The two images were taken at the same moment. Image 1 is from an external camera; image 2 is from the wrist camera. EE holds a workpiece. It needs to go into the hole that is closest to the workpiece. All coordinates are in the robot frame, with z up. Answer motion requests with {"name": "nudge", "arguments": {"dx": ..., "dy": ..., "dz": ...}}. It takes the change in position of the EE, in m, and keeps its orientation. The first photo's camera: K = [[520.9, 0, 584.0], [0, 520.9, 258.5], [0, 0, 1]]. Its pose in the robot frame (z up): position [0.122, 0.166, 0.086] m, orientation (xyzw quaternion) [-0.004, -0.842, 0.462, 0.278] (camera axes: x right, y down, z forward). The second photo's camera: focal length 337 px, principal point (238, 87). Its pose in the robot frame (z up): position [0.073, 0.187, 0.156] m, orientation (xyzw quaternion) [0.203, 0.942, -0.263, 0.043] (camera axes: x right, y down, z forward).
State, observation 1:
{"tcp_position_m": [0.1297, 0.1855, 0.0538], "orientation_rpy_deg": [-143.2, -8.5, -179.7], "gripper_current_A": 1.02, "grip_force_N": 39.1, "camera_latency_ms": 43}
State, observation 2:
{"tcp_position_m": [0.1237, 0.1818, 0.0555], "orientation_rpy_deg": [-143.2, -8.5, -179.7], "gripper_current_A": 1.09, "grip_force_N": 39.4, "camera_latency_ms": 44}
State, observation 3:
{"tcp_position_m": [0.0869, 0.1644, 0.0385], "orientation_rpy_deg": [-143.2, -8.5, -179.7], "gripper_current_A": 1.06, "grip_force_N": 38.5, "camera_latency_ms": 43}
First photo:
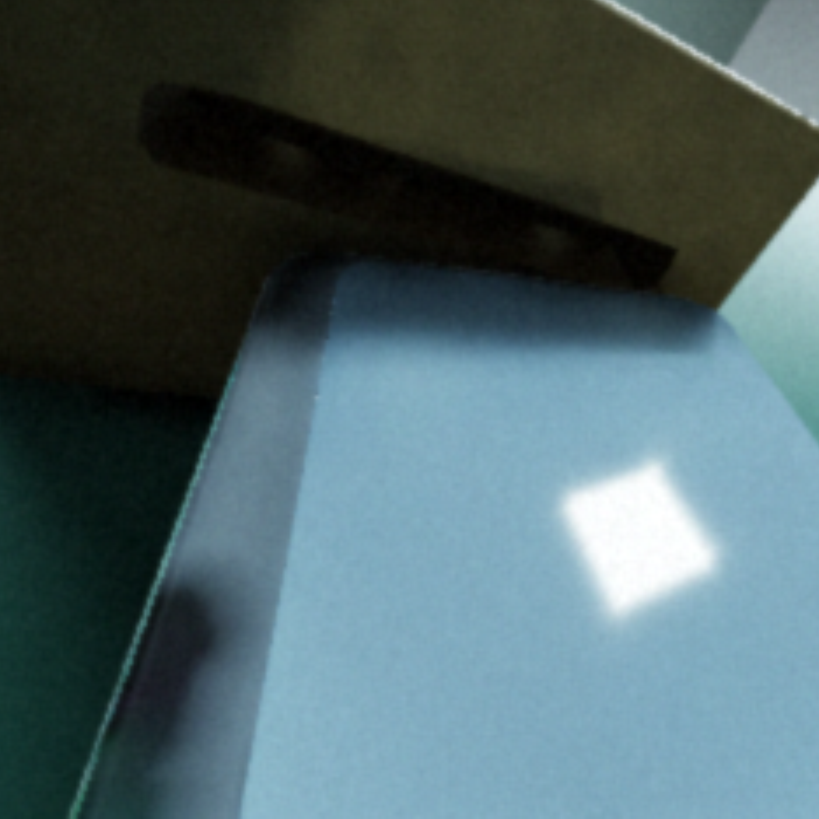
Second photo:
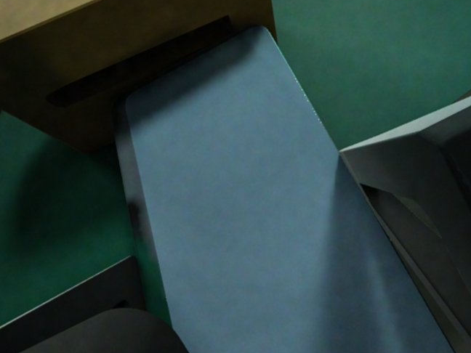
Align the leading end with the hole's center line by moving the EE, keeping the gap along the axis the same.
{"name": "nudge", "arguments": {"dx": 0.0152, "dy": 0.0000, "dz": 0.0107}}

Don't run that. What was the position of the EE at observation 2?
[0.1237, 0.1818, 0.0555]

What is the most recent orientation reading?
[-143.2, -8.5, -179.7]
